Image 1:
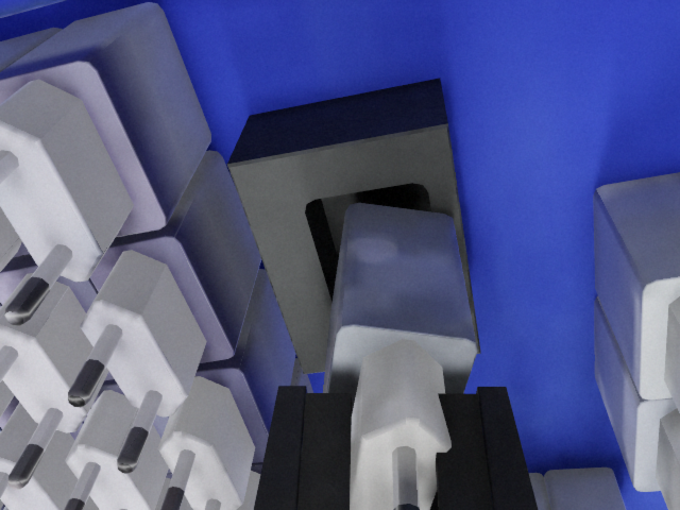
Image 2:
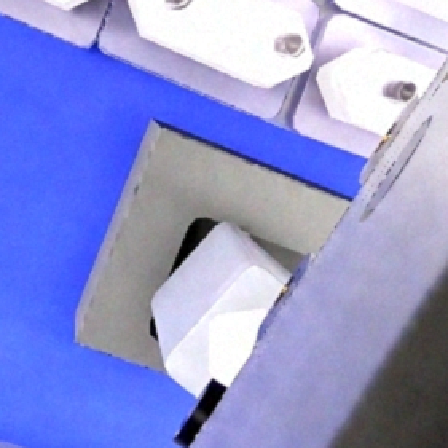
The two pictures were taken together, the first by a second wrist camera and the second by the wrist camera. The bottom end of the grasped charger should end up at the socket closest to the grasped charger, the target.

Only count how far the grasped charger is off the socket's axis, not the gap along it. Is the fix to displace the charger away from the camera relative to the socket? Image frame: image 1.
No

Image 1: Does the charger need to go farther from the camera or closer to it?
Closer to the camera, by 1.1 mm.

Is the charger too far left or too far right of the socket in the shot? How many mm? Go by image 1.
Right, 2.0 mm

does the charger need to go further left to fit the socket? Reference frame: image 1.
yes

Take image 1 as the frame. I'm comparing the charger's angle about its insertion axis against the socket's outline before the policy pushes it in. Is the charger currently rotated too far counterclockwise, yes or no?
No.

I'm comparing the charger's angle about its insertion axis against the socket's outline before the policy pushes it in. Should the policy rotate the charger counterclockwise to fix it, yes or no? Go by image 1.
Yes.
